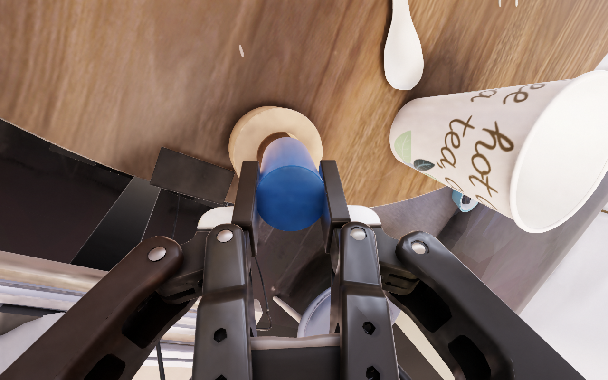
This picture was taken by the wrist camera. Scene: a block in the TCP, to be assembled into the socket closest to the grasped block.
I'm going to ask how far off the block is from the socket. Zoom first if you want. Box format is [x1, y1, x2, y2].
[220, 110, 370, 260]
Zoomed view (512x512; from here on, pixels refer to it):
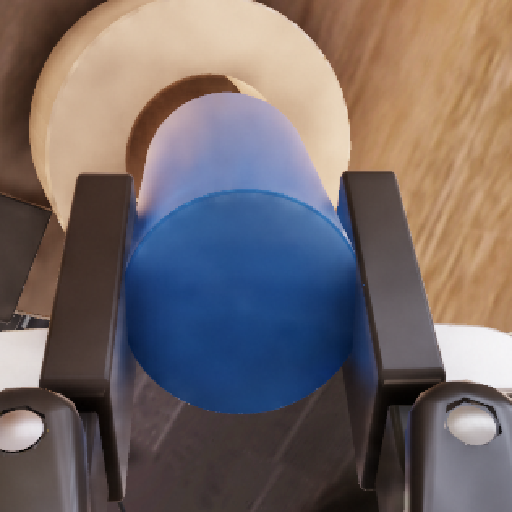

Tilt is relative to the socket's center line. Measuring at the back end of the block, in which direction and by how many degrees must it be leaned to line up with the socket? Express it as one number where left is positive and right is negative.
-16°

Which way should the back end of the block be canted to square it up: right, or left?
It should be canted right.

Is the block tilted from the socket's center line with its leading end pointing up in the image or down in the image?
up

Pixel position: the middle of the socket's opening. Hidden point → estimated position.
(208, 158)

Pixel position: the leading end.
(227, 173)

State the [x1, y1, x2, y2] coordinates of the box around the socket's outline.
[126, 74, 285, 237]

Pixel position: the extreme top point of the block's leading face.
(225, 91)

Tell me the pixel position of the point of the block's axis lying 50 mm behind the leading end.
(240, 278)

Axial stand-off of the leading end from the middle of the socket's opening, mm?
12.4 mm

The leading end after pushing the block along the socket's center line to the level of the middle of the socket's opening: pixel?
(208, 159)

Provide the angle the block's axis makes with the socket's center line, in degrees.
16 degrees

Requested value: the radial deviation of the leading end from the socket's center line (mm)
0.2 mm
